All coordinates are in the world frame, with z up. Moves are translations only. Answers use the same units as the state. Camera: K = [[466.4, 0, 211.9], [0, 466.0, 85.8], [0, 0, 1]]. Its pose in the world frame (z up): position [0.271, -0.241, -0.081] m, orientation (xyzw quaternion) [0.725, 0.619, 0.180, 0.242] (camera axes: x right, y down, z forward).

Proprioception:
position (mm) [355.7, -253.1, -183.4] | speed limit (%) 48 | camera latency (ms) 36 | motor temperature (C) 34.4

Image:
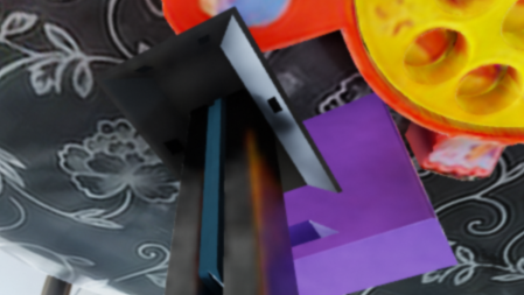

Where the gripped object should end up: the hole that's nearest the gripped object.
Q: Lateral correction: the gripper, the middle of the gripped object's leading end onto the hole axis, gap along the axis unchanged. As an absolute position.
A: [359.4, -262.7, -190.3]
